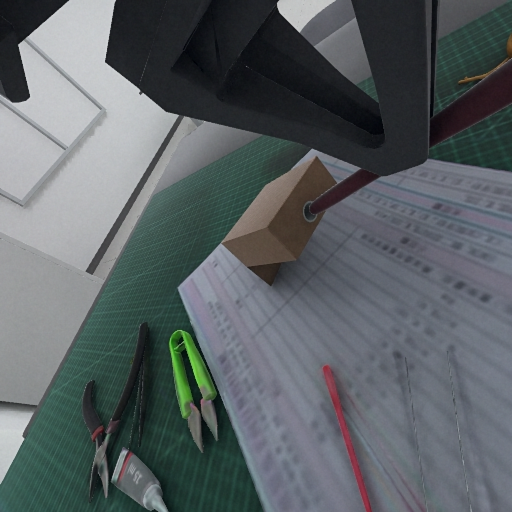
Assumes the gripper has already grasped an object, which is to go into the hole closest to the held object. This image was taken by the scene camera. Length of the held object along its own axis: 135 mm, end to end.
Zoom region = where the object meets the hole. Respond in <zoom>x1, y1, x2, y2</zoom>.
<zoom>280, 150, 380, 250</zoom>
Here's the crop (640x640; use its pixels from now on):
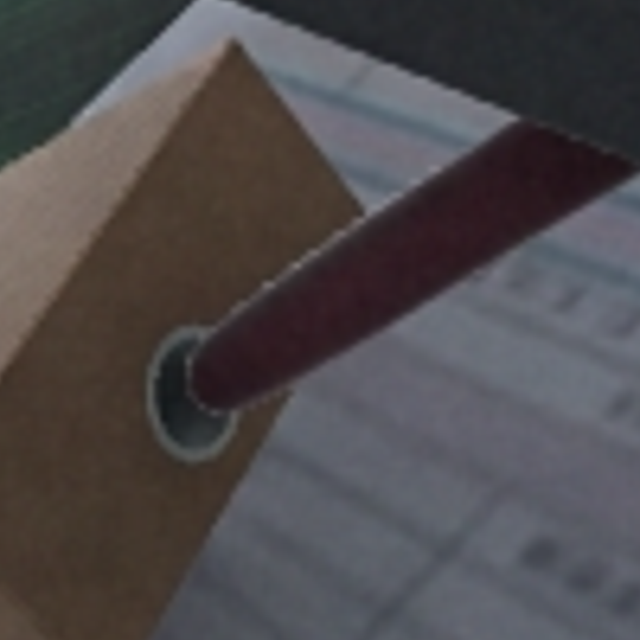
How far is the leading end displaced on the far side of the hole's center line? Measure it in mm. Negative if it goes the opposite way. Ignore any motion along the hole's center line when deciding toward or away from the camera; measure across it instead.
-2.8
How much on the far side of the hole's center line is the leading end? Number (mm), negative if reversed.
-2.8
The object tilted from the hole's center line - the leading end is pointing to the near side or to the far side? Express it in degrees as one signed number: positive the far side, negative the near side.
8
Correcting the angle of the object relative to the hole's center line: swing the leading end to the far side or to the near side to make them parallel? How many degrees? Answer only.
near side, 8°
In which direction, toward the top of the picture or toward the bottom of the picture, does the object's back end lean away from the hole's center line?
up
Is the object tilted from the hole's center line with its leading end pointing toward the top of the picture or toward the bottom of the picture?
down
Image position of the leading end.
(207, 382)
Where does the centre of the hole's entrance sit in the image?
(195, 393)
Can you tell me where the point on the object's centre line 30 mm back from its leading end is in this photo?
(464, 216)
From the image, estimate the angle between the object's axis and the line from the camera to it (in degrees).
40°
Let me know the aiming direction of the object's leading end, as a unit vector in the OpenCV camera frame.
[-0.36, 0.20, 0.91]
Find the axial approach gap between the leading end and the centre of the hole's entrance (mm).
4.3 mm
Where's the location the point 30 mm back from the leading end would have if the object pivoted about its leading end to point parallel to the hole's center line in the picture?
(530, 269)
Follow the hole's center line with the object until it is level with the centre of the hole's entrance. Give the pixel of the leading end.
(170, 395)
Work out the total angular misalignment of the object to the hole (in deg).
12°
